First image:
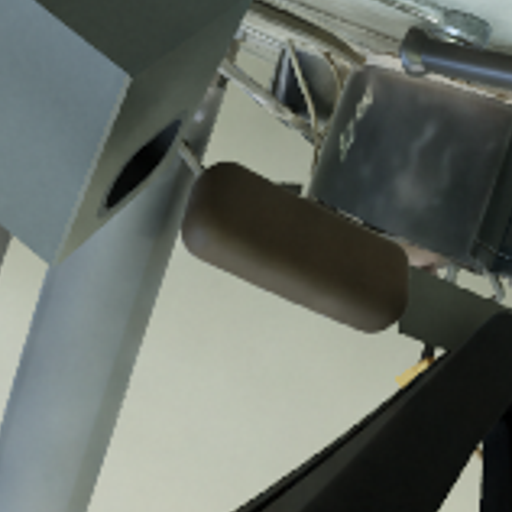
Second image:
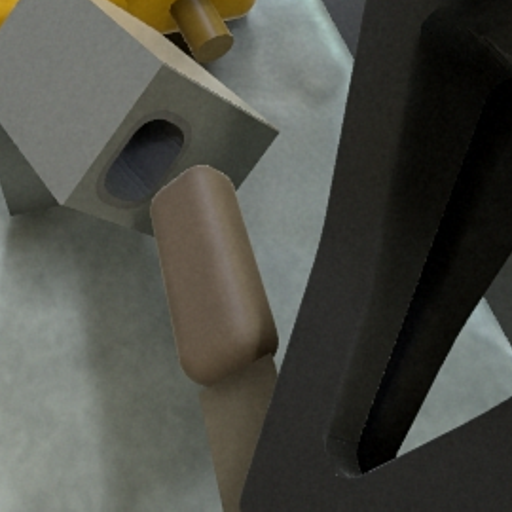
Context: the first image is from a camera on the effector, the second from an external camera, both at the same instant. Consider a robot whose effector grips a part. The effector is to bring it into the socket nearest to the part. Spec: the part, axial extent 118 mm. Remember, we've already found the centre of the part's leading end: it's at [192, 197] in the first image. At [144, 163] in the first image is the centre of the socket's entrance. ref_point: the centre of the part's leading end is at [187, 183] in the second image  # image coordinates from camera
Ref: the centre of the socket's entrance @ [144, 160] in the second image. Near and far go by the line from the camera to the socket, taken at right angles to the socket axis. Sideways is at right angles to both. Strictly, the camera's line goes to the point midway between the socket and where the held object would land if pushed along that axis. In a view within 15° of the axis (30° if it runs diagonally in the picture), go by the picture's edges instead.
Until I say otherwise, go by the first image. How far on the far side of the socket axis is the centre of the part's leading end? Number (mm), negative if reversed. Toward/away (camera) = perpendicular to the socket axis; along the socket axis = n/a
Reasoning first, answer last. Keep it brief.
The first image: leading end at [192, 197], socket at [144, 163]
The second image: leading end at [187, 183], socket at [144, 160]
Let g be the gap along the axis, d the offset away from the first image's camera, and s the offset downward in the first image
s ≈ -0.3 mm
In the first image it looks 7.5 mm out along the axis: 0.98 g + 0.21 d = 7.5
In the second image it looks 2.6 mm across the axis (right is positive): -0.86 d + 0.51 s = 2.6
Solving: g = 8.3 mm, d = -3.2 mm
Answer: -3.2

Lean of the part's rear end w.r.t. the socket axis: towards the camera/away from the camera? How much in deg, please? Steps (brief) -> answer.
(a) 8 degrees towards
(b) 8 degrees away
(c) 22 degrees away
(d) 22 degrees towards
If it were straight, the part would be seen about 82° from end-on
It's seen about 104° from end-on
Its rear end leans 104 - 82 = 22° away from the camera, so its leading end points towards the camera
Answer: c

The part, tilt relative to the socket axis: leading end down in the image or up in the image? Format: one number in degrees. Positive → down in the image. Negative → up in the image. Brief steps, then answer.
Leading end at [192, 197]
30 mm back along its center line: [382, 287]
If it were straight, that would be at [386, 329]
The difference has a component of 35.0 px up in the image
At about 7.42 px/mm, that's 35.0 / 7.42 = 4.7 mm
Its rear end leans asin(4.7 / 30) = 9° that way, so its leading end points down in the image
Answer: 9

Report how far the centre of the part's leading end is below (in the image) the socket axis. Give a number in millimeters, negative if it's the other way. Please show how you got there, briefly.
Leading end at [192, 197], socket at [144, 163]
Gap along the axis ≈ 8.4 mm
Pushed straight in, it lands at [141, 159]
Its miss has a component of 2.0 px up in the image
Scale that way ≈ 7.4 px/mm
Offset = 2.0 / 7.4 = 0.3 mm
Answer: -0.3

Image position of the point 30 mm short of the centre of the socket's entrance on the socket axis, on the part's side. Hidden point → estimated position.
[329, 295]

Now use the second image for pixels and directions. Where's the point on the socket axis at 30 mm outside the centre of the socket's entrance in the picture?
[253, 276]

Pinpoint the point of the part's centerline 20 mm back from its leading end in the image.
[213, 289]

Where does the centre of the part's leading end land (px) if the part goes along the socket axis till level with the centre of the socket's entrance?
[160, 155]
